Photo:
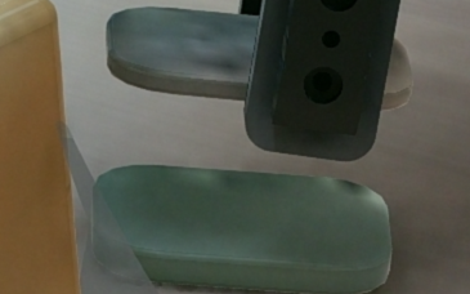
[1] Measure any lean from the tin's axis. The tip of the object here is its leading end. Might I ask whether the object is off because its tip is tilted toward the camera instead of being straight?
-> Yes
